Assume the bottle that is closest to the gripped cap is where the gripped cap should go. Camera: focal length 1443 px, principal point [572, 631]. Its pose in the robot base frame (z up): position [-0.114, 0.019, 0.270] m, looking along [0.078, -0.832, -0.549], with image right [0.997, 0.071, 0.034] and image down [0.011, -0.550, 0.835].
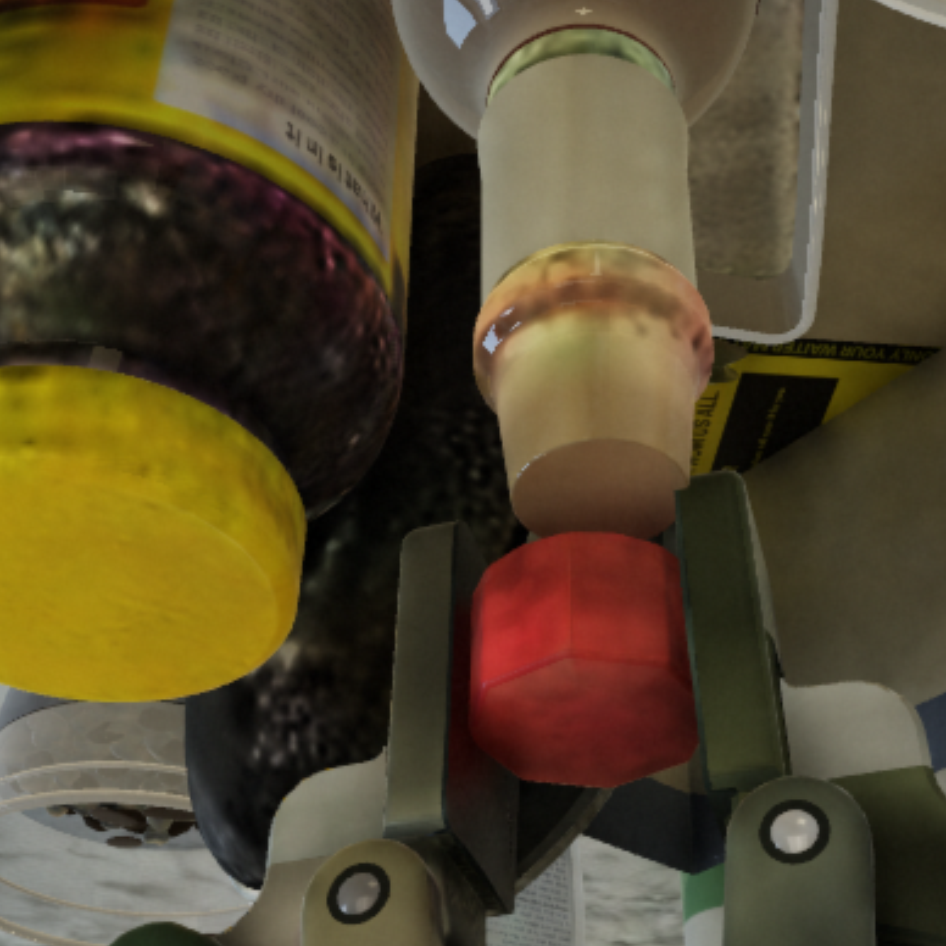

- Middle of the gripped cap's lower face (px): [587, 608]
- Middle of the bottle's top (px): [599, 497]
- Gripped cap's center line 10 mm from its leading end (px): [590, 687]
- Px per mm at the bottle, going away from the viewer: 6.2
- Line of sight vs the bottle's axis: 51°
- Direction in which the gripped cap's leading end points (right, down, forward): [-0.02, -0.81, 0.59]
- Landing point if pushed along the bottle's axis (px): [585, 553]
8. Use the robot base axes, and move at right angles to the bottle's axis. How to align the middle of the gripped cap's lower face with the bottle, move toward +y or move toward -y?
+y
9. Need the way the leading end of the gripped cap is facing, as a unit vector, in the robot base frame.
[0.02, -0.05, -1.00]
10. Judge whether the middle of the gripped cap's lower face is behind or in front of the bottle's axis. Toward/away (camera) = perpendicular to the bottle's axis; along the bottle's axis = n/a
Behind
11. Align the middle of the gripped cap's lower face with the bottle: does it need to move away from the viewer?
No
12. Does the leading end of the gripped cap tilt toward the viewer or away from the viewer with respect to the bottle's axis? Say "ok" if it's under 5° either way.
ok
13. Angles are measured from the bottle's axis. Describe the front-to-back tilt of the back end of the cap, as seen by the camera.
Leaning toward the camera
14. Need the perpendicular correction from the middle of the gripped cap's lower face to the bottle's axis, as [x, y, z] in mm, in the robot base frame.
[0.7, 9.5, 0.0]
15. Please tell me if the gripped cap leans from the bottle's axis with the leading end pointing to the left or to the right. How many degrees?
Right, 1°
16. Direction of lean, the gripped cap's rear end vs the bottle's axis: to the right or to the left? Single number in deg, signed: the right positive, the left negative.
-1
